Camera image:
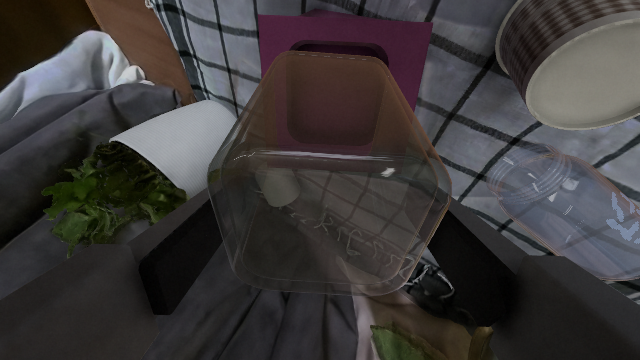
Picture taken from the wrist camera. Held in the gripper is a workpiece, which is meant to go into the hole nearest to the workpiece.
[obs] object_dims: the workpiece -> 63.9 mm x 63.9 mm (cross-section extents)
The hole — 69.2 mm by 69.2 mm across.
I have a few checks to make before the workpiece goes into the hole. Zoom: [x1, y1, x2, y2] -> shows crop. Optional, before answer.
[140, 0, 480, 340]
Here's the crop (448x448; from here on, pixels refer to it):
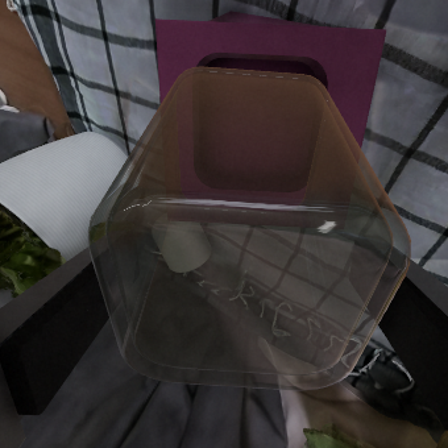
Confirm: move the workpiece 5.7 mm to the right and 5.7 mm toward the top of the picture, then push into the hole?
Not yet. Swing the workpiece's tail end 12° toward the top of the picture, pivoting on its leading end. Then make that move, and push it straight in.
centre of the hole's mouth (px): (256, 128)
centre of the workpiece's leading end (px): (246, 151)
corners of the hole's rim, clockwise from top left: (191, 51), (332, 57), (311, 193), (194, 187)
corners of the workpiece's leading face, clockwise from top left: (168, 63), (336, 76), (303, 216), (178, 207)
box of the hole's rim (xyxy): [191, 51, 332, 193]
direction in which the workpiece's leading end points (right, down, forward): [0.03, -0.61, 0.79]
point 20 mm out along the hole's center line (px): (258, 133)
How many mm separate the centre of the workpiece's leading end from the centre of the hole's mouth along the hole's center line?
Can't tell exactly from nearly end-on: about 23 to 41 mm. A side view would settle it.
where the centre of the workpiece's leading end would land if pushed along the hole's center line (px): (246, 139)
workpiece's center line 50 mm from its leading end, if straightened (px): (246, 181)
